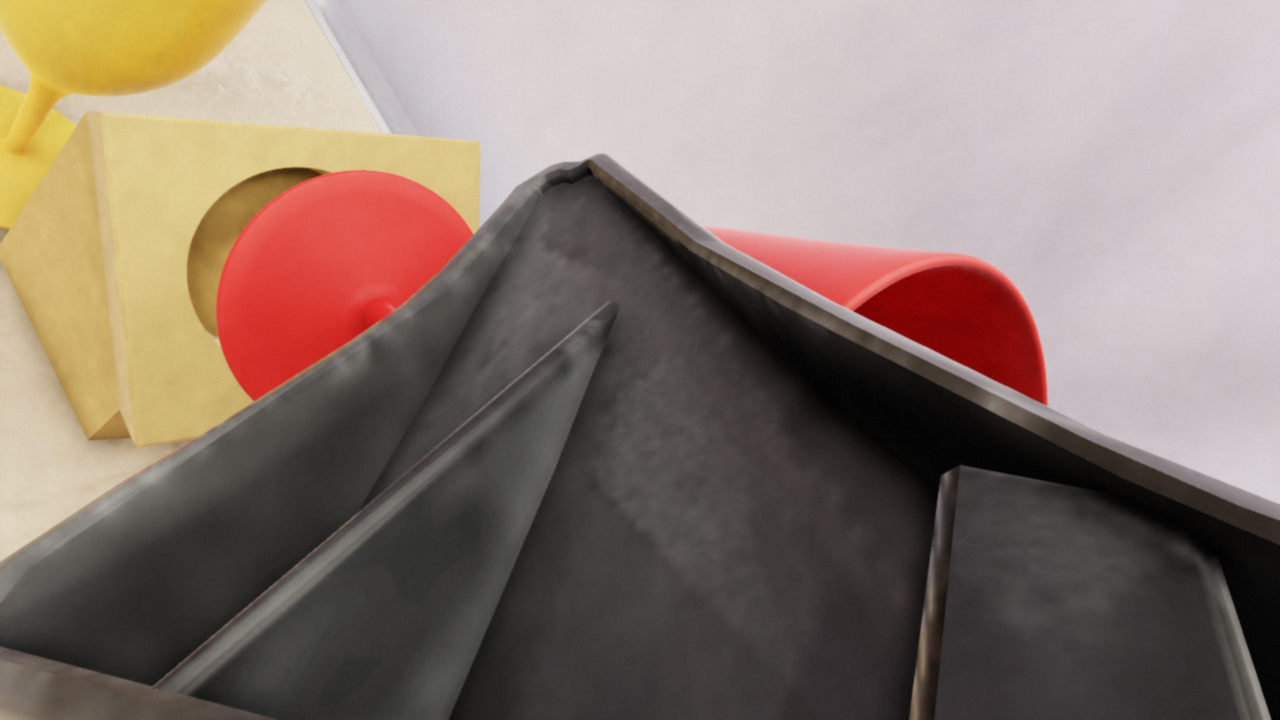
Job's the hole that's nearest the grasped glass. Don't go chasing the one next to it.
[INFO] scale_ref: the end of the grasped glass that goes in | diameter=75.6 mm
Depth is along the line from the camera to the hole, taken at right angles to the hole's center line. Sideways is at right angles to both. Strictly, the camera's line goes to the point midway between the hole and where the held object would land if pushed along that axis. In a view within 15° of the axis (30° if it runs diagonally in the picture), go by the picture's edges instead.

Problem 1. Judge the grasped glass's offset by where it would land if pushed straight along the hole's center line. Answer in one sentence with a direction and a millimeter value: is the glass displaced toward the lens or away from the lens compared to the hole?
It is displaced 9.8 mm toward the lens.

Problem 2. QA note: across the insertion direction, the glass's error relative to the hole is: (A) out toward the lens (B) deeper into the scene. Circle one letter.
A

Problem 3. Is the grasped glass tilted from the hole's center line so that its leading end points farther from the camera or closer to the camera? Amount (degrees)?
closer, 1°

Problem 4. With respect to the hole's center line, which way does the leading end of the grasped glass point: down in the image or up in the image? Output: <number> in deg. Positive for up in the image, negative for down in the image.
0
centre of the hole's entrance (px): [306, 275]
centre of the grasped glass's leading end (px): [364, 308]
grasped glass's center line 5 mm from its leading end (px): [371, 312]
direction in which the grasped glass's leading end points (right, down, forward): [-0.64, -0.26, 0.72]
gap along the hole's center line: 82.7 mm
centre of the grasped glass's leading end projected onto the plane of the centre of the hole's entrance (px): [281, 262]
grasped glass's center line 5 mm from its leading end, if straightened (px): [371, 311]
